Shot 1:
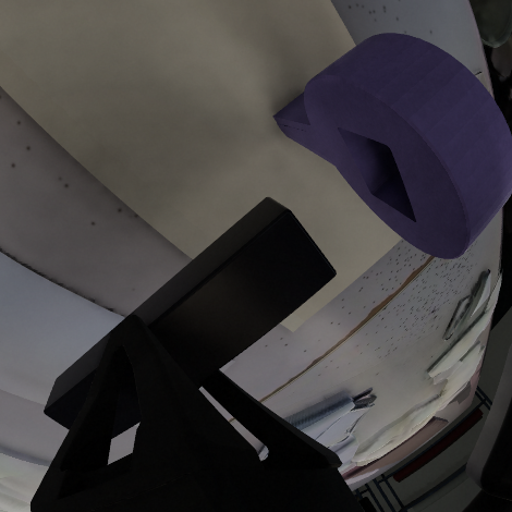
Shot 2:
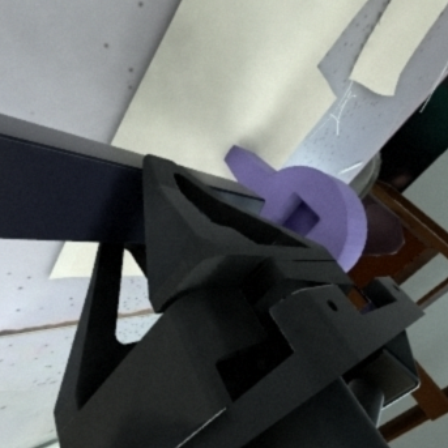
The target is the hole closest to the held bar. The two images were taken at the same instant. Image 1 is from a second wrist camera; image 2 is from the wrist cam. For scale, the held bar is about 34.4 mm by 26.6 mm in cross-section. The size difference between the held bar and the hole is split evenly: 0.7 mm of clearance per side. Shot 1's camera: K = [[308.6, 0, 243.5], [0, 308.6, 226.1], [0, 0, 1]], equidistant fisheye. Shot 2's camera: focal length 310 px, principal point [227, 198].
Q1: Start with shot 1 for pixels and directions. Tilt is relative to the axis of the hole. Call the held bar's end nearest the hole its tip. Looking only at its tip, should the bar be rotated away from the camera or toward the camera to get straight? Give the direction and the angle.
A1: Toward the camera, 3°
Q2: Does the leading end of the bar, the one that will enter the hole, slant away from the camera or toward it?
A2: away
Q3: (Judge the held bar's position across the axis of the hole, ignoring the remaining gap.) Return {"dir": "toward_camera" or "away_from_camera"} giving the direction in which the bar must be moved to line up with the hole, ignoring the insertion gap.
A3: {"dir": "toward_camera"}
